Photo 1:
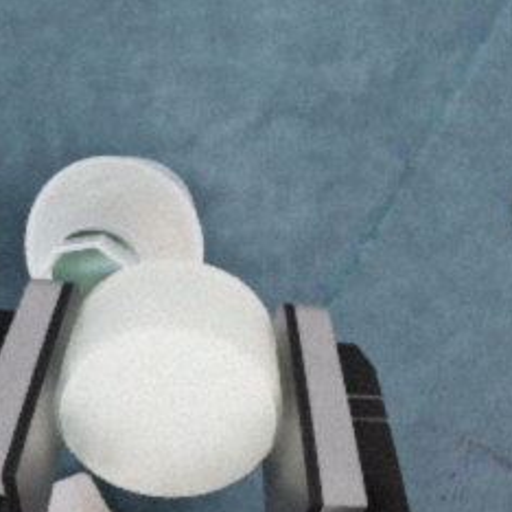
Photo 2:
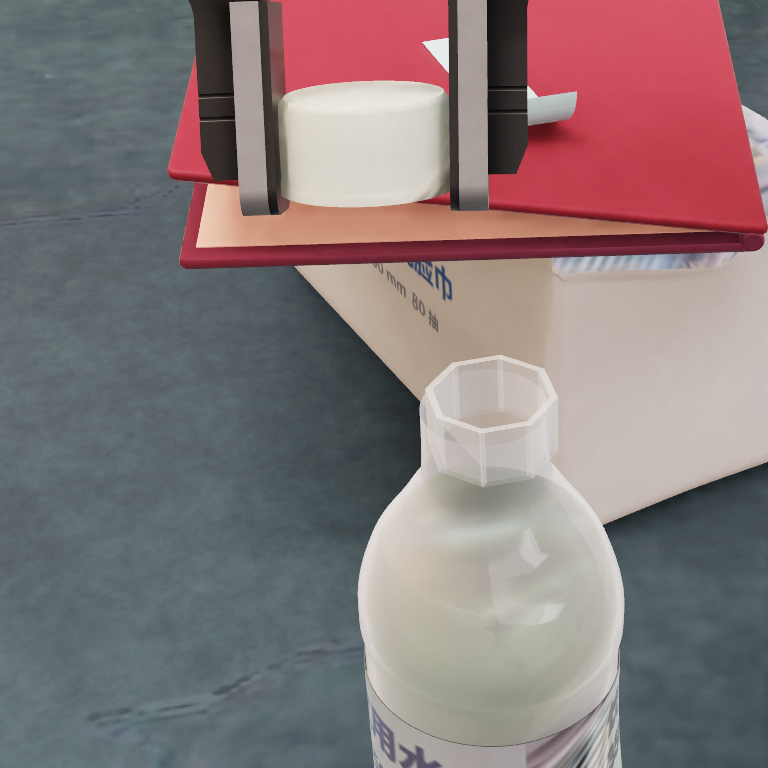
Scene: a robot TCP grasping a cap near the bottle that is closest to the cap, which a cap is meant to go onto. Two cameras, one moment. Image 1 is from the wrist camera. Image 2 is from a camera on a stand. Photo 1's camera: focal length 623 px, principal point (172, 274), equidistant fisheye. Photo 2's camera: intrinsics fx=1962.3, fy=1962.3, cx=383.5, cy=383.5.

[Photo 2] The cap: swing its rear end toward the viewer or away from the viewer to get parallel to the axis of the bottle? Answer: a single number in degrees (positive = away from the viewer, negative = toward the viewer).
-18

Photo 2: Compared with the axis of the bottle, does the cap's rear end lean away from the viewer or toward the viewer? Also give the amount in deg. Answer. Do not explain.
Away, 18°
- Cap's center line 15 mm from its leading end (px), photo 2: (363, 105)
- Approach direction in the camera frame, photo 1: [0.01, -0.18, 0.98]

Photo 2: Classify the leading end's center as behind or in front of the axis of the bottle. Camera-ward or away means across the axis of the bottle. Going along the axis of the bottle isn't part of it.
In front

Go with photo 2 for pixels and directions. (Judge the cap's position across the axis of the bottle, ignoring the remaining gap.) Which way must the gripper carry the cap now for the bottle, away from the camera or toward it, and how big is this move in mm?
Away from the camera, 3 mm.
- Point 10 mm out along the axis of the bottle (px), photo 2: (490, 351)
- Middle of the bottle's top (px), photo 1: (84, 295)
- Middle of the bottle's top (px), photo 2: (491, 392)
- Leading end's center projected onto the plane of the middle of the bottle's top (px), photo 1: (175, 285)
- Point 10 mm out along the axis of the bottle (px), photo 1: (77, 305)
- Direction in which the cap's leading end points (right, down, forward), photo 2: [0.04, 0.95, 0.31]
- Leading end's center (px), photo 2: (367, 187)
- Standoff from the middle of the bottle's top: 0.050 m
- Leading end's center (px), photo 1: (172, 350)
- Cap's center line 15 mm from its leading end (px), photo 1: (168, 415)
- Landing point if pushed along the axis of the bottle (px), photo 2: (383, 408)

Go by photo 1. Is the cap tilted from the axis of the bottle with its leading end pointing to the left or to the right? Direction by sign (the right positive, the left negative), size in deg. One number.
2

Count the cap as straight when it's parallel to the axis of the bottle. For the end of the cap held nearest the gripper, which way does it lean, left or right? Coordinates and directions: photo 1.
left
